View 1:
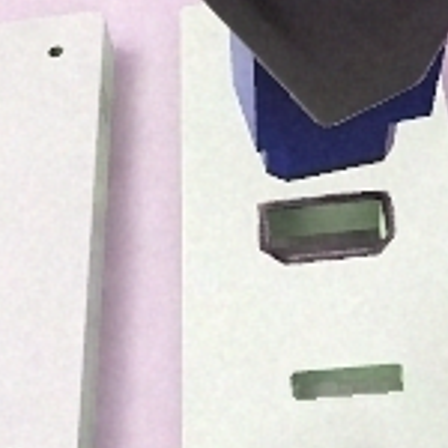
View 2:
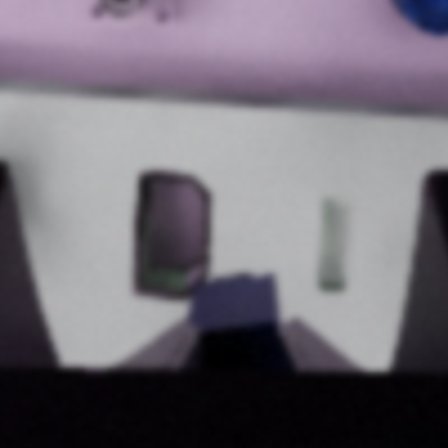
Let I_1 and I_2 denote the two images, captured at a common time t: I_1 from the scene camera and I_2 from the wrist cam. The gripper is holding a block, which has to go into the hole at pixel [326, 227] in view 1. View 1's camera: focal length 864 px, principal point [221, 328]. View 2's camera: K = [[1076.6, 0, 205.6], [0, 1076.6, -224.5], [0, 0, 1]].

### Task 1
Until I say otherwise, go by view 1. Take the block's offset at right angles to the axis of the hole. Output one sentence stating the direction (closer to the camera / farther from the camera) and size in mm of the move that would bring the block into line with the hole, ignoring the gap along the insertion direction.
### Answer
Move it 14 mm farther from the camera.

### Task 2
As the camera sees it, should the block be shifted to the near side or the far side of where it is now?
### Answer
the far side

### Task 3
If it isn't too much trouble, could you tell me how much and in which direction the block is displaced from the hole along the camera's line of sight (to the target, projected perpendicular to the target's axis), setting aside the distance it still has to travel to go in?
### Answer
14 mm toward the camera

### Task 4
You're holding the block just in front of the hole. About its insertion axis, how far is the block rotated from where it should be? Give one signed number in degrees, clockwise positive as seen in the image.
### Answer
-11°

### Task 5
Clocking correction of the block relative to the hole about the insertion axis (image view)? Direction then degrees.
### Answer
CW 11 deg
